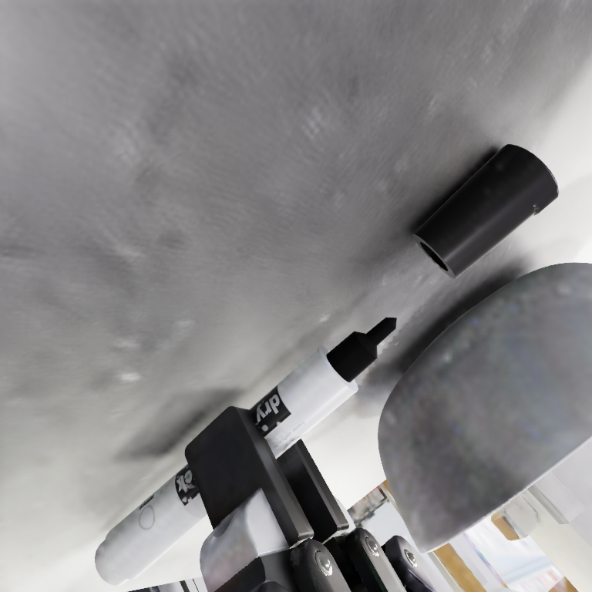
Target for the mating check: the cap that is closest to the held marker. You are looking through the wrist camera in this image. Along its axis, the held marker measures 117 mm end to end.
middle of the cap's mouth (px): [433, 256]
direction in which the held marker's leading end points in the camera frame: [0.72, -0.67, -0.19]
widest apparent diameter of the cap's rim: 40 px
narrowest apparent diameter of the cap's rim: 6 px
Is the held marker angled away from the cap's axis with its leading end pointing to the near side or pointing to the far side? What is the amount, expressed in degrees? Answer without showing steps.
3.2° to the near side
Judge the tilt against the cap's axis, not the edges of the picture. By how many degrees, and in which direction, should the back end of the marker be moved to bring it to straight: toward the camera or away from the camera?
3.2°, toward the camera
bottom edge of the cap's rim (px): [448, 271]
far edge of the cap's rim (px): [431, 258]
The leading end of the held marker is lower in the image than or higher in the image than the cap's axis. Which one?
lower
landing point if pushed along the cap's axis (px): [449, 272]
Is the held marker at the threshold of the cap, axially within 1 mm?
no
